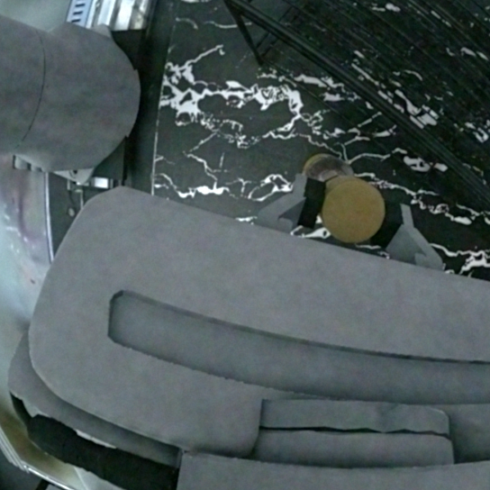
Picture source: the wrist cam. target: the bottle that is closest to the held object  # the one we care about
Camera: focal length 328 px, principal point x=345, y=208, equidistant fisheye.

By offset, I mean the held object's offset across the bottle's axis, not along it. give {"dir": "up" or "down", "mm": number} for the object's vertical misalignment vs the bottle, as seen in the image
{"dir": "down", "mm": 2.3}
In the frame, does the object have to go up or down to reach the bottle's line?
It has to go up in the frame.
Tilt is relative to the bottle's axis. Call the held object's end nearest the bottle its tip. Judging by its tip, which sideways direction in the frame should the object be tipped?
Right
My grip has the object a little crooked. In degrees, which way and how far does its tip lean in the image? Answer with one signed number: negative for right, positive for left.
3°
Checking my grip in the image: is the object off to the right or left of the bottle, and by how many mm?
Right, 1.7 mm
